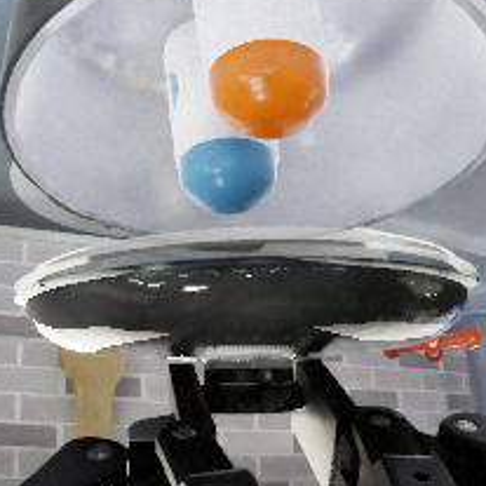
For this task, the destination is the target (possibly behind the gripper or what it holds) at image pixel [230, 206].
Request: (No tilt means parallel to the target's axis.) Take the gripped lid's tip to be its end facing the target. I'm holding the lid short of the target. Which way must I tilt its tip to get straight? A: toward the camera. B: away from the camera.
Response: B
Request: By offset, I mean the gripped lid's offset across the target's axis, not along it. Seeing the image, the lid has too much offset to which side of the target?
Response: The right
